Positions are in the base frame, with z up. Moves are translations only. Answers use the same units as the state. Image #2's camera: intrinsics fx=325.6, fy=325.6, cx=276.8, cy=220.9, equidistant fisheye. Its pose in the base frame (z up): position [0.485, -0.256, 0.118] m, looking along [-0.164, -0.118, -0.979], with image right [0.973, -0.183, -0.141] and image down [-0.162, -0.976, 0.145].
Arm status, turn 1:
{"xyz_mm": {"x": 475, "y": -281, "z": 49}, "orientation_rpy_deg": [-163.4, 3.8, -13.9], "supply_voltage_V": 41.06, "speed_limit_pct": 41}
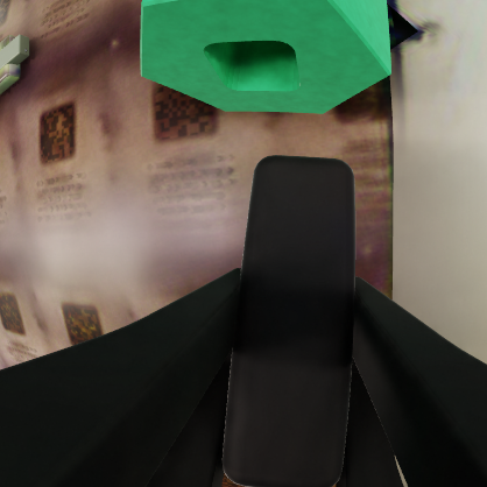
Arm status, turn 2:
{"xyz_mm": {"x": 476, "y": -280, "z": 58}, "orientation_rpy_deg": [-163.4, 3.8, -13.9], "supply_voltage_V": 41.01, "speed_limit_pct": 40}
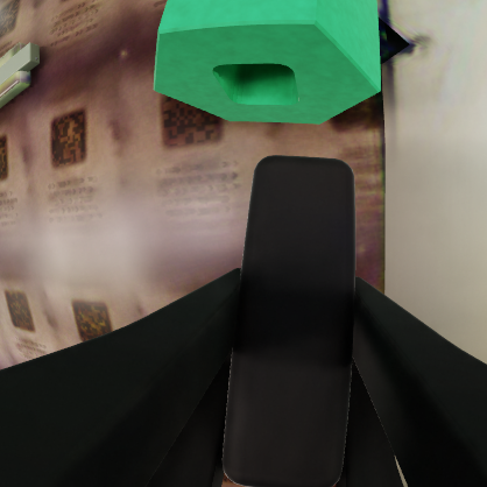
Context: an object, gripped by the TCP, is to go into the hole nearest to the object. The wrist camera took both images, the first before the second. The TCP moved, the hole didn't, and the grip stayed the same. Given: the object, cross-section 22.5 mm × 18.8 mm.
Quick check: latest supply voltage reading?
41.01 V
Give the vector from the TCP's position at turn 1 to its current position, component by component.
{"x": 1, "y": 1, "z": 9}
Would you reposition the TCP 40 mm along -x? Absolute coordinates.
{"x": 436, "y": -280, "z": 58}
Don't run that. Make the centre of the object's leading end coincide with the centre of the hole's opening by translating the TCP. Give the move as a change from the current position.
{"x": -8, "y": 25, "z": -13}
